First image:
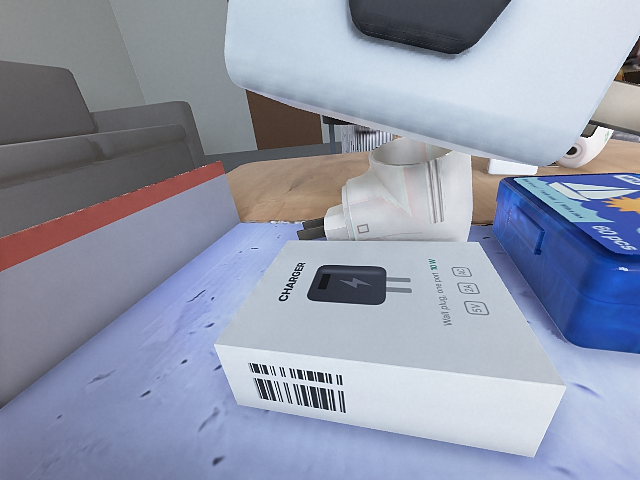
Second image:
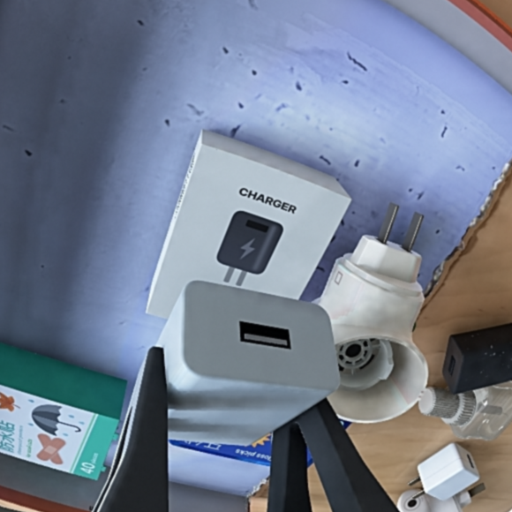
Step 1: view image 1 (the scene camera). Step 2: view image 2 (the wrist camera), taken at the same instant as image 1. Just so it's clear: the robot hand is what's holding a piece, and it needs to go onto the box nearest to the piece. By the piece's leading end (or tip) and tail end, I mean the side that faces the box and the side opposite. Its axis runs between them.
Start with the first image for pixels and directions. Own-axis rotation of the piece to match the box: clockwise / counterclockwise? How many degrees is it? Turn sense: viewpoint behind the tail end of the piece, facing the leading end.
0 degrees

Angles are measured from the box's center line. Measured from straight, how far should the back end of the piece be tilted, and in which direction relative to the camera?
7°, toward the camera

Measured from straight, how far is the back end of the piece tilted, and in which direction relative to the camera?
7°, away from the camera

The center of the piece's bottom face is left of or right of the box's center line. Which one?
right

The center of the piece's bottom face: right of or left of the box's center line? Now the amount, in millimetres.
2.9 mm right

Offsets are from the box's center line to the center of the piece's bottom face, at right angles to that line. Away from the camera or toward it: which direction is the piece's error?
Toward the camera.

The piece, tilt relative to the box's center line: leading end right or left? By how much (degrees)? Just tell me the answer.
19 degrees left

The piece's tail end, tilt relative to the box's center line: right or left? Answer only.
right
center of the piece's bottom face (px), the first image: (379,128)
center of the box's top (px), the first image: (370,283)
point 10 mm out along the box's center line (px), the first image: (369,254)
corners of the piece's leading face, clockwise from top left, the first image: (223,81), (556,170), (470,155), (295,108)
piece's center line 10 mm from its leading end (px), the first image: (397,72)
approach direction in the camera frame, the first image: [0.11, 0.89, 0.45]
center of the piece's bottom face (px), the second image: (226,337)
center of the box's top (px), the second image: (242,259)
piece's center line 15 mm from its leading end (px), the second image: (227,386)
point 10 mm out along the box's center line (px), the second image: (244,273)
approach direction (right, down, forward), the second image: [0.06, -0.63, 0.78]
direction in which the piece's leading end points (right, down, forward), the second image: [0.02, -0.86, 0.51]
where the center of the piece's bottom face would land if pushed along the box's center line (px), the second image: (222,261)
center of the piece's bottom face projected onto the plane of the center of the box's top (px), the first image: (381,298)
